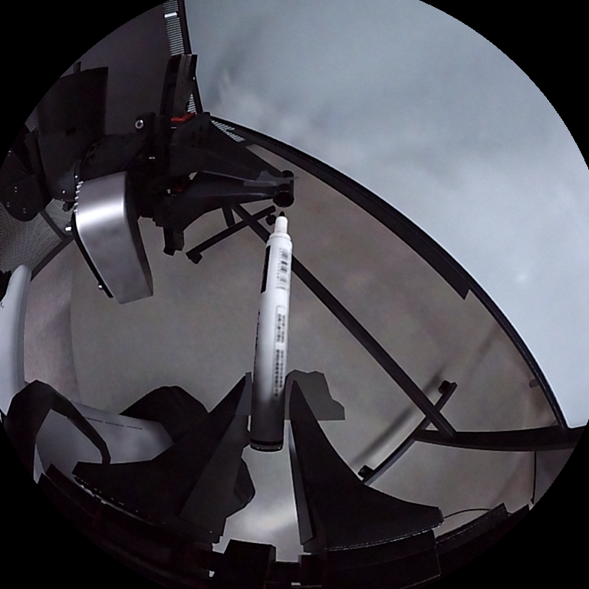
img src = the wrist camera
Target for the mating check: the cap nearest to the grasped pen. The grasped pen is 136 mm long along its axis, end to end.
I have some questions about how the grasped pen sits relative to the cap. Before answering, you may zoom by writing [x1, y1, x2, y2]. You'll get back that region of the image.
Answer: [230, 160, 330, 260]
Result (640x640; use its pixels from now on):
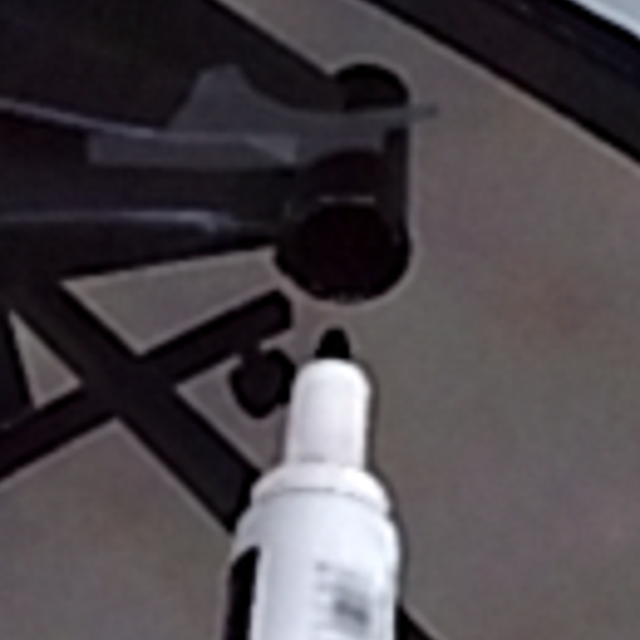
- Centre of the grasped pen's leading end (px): (335, 330)
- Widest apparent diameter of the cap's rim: 110 px
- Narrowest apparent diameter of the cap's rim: 90 px
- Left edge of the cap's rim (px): (288, 245)
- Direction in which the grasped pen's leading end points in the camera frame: [0.04, -0.92, 0.39]
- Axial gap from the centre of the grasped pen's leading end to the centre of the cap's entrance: 10.3 mm
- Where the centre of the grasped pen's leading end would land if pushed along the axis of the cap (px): (342, 275)
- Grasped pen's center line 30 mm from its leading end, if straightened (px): (312, 529)
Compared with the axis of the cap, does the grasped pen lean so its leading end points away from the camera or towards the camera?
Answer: Towards
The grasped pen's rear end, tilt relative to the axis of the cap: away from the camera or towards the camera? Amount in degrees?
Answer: Away, 9.7 degrees
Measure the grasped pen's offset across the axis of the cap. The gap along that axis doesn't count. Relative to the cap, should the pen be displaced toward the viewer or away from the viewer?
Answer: Toward the viewer
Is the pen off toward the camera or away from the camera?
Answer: away from the camera
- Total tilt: 9.8 degrees
